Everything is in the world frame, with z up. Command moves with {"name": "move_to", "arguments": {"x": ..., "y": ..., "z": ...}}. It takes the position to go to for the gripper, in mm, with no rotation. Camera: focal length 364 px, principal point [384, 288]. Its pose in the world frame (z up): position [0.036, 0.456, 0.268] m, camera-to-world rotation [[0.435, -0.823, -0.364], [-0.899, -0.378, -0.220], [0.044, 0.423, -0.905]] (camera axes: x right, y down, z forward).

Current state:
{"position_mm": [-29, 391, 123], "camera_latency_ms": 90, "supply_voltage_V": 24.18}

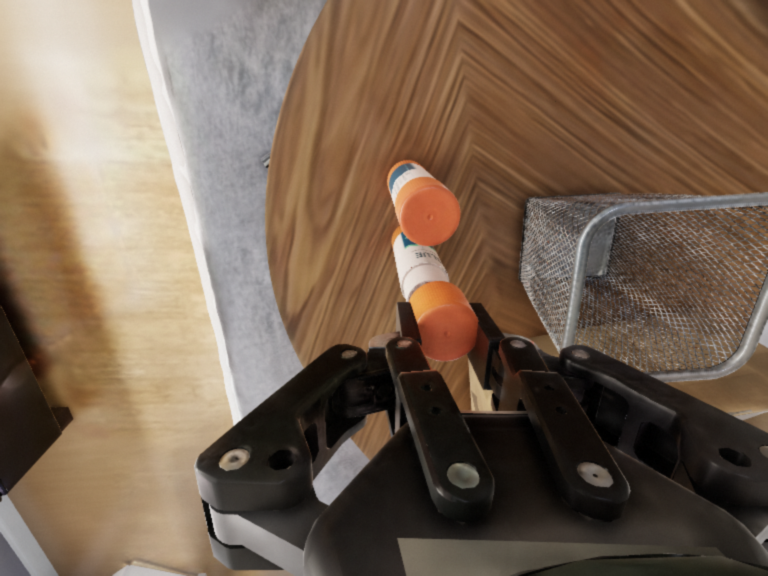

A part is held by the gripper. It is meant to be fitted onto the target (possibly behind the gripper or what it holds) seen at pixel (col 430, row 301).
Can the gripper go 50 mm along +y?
{"name": "move_to", "arguments": {"x": -29, "y": 441, "z": 123}}

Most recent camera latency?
90 ms
